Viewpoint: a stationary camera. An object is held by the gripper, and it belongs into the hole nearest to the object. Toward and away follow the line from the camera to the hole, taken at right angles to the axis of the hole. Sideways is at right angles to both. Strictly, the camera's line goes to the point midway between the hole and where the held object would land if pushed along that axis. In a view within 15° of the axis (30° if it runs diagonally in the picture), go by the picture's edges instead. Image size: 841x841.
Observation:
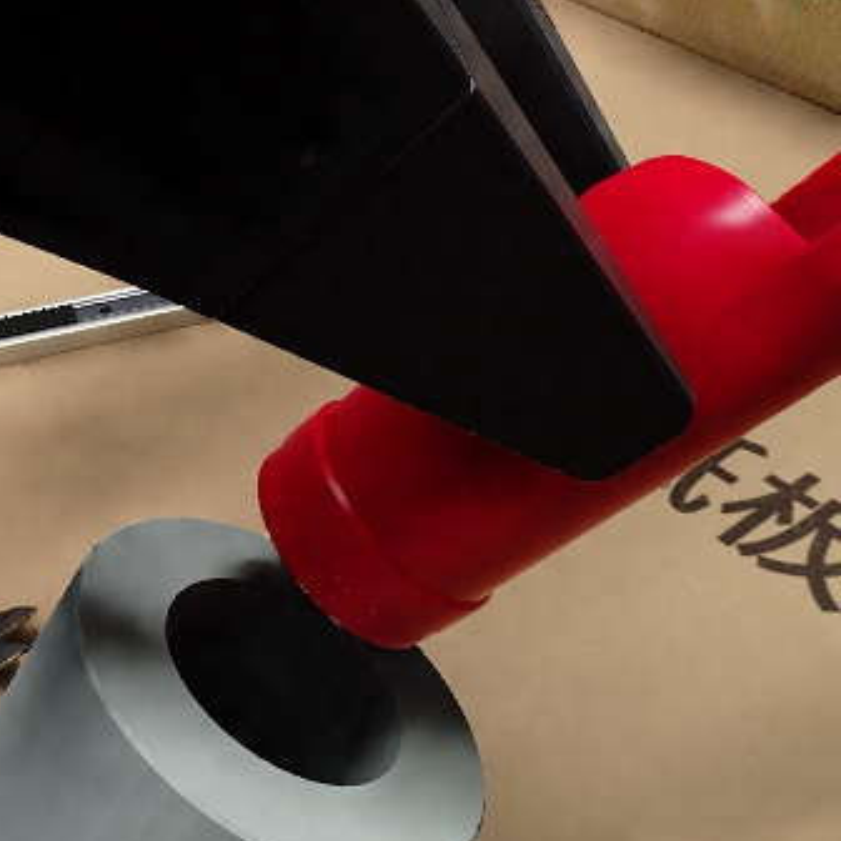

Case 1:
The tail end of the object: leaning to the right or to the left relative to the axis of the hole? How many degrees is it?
15° right
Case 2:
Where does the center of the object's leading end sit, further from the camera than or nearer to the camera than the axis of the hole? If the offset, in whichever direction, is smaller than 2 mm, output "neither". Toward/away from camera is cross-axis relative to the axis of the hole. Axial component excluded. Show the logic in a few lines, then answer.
Leading end at (341, 547), hole at (284, 674)
Gap along the axis ≈ 12.4 mm
Pushed straight in, it lands at (285, 622)
Its miss has a component of 41.6 px further from the camera
Scale that way ≈ 4.86 px/mm
Offset = 41.6 / 4.86 = 8.6 mm
Final answer: Further
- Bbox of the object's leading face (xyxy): [253, 452, 424, 651]
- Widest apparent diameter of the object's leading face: 239 px
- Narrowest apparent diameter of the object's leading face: 110 px
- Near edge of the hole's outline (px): (236, 741)
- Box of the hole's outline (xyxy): [165, 578, 401, 786]
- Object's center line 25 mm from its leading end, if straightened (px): (471, 373)
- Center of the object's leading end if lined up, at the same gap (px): (343, 597)
